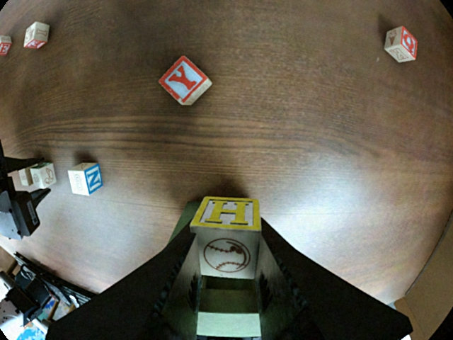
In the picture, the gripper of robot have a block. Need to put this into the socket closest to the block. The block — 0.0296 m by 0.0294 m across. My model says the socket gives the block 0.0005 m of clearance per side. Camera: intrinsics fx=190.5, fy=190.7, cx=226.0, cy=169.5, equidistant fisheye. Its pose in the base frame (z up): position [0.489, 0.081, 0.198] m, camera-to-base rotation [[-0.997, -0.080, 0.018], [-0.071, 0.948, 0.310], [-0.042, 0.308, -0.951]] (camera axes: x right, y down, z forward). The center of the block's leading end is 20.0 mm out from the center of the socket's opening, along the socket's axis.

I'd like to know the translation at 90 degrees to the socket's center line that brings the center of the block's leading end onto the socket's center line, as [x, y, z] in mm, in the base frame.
[0.6, 0.0, -7.7]
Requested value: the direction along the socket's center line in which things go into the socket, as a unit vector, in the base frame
[-0.07, 1.00, 0.00]
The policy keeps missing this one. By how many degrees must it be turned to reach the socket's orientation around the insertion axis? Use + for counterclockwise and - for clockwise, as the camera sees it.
5°
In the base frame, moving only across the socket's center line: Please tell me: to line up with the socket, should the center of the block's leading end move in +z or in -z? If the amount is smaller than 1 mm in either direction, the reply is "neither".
-z
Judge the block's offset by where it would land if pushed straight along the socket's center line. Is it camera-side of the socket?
Yes.
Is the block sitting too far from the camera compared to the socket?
No
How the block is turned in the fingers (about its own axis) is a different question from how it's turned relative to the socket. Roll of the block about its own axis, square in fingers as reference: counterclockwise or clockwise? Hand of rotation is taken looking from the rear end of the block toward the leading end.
clockwise
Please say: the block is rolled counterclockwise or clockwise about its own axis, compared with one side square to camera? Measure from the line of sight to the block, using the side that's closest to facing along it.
clockwise
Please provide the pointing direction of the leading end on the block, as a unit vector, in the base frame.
[-0.07, 1.00, 0.01]
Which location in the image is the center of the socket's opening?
(227, 271)
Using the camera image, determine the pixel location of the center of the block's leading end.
(228, 257)
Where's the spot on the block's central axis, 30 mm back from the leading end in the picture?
(228, 211)
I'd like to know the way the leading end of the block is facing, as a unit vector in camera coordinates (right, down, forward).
[0.00, 0.96, 0.30]
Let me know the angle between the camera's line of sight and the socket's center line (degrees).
42°
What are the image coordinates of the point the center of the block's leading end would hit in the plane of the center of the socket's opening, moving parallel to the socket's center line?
(228, 280)
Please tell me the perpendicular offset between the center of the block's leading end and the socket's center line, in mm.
7.8 mm
